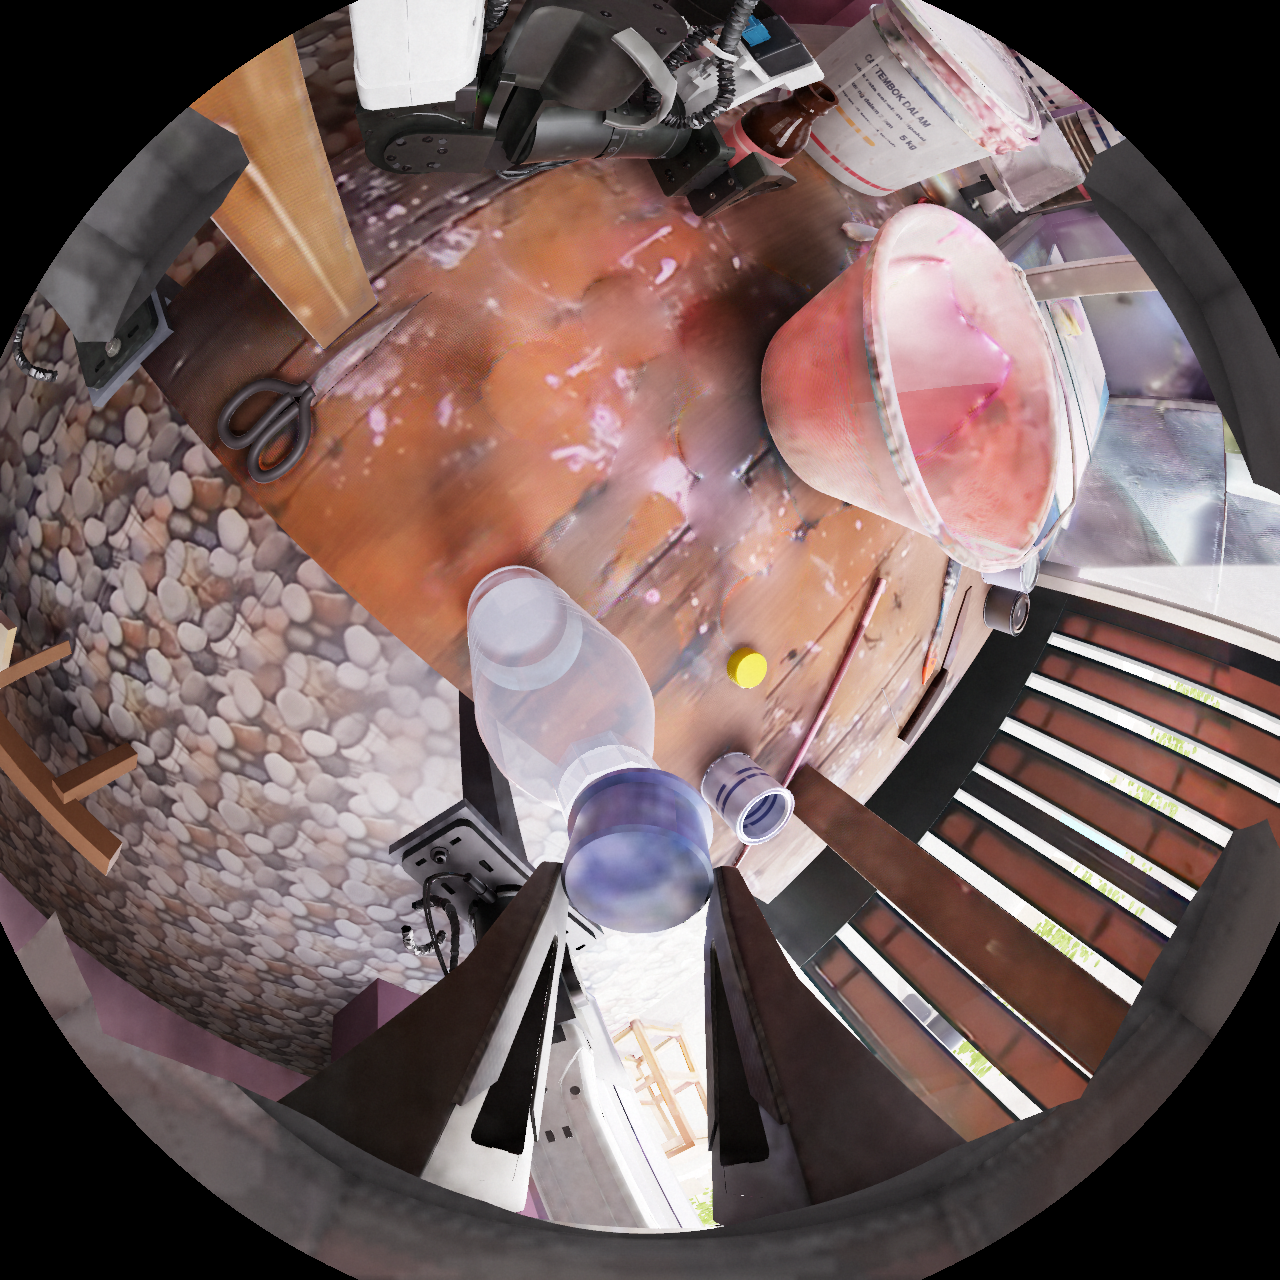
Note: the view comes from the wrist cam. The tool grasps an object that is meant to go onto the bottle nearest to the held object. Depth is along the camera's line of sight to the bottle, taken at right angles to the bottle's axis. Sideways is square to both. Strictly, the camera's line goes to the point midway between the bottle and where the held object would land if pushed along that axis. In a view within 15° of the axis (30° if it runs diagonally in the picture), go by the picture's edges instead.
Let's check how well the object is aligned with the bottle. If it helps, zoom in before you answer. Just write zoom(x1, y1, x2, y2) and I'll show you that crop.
zoom(520, 670, 780, 930)
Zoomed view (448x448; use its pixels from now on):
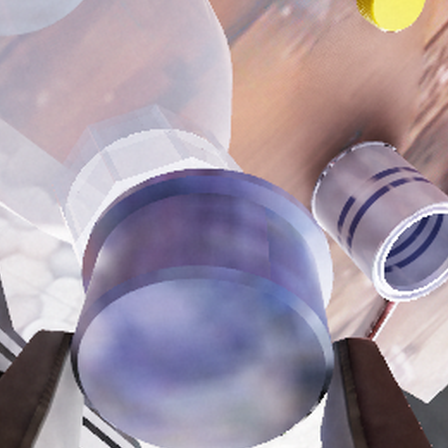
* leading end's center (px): (207, 274)
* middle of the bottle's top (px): (172, 242)
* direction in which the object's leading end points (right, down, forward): [0.03, -0.23, 0.97]
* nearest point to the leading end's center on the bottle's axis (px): (190, 273)
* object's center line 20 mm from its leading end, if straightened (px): (268, 373)

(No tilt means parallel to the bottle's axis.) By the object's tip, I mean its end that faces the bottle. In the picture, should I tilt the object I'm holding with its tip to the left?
Yes

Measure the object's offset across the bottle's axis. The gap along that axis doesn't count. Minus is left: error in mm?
1.9 mm

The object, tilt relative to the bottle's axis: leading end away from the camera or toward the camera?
away

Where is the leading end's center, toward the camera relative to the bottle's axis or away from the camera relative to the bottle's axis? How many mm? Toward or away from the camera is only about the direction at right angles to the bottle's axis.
away, 1.7 mm

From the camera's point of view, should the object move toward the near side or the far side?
Toward the near side.
